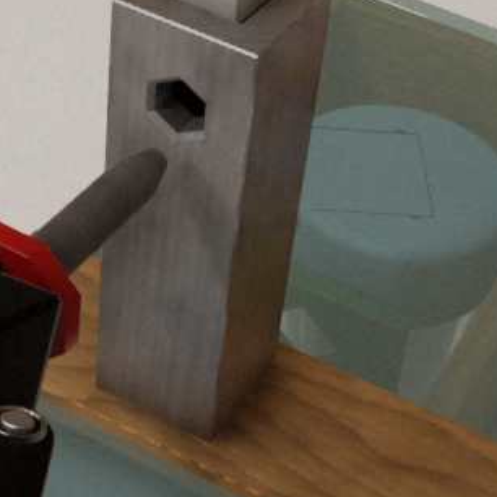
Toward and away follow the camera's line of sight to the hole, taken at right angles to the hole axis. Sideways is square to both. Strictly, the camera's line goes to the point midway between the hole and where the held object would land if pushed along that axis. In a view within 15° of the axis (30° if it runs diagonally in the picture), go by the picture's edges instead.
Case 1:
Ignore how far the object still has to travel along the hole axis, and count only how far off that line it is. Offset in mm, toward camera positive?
-4 mm

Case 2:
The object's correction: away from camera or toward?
Toward the camera.

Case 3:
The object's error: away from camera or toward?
Away from the camera.

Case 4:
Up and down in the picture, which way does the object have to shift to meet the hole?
Up

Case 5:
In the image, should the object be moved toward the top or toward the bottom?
Top

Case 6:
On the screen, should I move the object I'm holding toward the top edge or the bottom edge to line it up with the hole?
top
